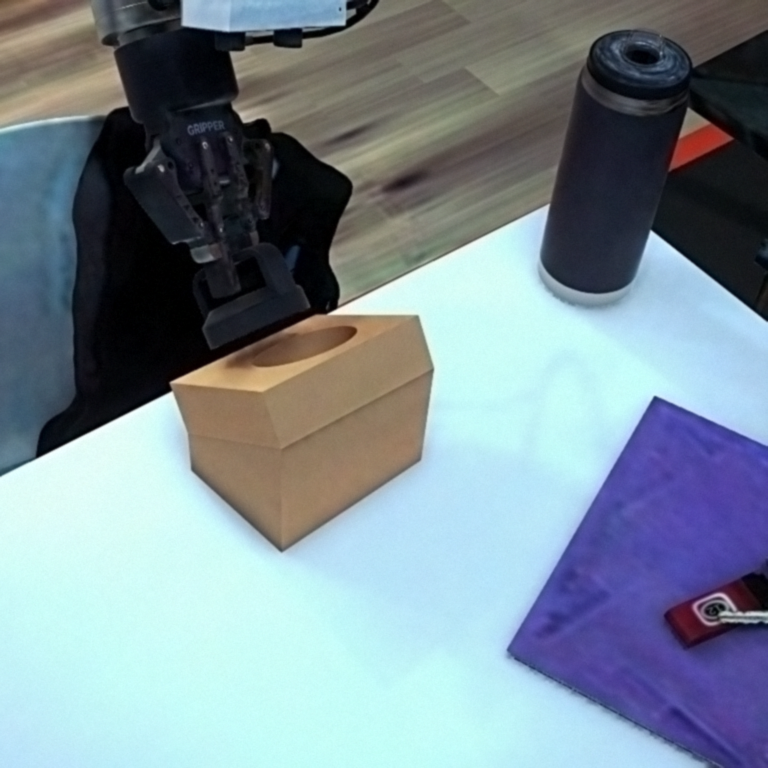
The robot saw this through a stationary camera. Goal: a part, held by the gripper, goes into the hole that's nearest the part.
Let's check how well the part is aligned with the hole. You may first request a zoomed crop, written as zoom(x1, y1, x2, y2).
zoom(90, 120, 430, 460)
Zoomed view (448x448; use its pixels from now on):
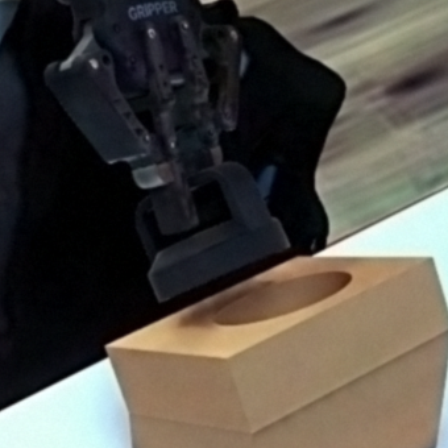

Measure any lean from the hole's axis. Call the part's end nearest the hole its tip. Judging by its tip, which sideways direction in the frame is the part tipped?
Right

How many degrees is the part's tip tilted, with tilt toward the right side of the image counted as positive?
5°

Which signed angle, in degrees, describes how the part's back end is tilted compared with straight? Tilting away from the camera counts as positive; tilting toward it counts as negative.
+12°

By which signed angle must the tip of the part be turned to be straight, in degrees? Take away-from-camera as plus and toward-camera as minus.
+12°

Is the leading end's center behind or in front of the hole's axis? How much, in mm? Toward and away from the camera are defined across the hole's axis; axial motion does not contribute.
Can't tell exactly from this view: somewhere between 10.0 mm behind and 23.0 mm behind. A closer look or another angle would help.

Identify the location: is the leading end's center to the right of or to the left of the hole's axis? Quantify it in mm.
24.8 mm left

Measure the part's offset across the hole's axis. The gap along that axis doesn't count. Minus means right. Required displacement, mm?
-24.8 mm

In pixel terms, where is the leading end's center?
(225,274)

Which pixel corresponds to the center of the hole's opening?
(282,297)

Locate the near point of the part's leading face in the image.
(222,275)

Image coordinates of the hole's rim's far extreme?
(276,283)

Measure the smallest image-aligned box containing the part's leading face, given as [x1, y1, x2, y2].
[159, 246, 290, 302]

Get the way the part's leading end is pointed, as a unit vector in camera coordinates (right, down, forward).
[0.39, 0.92, 0.08]

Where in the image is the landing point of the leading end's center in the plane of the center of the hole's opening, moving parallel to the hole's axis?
(235,306)

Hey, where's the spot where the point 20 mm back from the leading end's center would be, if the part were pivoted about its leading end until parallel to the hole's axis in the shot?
(213,238)
